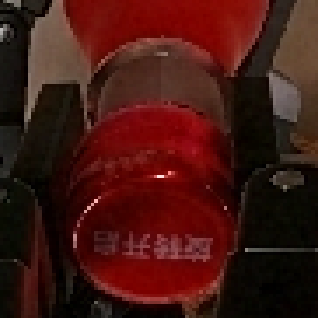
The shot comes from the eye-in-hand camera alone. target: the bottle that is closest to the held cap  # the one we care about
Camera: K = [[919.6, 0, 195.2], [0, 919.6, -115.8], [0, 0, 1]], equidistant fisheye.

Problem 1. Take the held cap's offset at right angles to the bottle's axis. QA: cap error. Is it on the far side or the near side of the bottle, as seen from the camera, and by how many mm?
Near side, 1.7 mm

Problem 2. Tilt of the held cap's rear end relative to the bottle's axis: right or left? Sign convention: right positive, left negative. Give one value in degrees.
0

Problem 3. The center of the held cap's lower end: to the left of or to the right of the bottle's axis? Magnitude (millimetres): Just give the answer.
0.5 mm left

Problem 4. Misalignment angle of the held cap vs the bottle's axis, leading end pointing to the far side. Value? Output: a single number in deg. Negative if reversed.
0

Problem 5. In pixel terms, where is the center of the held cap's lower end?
[155, 173]

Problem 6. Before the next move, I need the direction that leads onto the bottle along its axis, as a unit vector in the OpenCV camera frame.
[-0.02, -0.30, 0.96]

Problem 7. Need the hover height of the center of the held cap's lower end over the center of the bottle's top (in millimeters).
7.2

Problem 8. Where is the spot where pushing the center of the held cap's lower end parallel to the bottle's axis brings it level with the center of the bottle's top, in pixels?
[156, 149]

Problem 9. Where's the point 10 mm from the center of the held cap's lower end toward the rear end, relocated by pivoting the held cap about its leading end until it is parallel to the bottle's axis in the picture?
[154, 209]
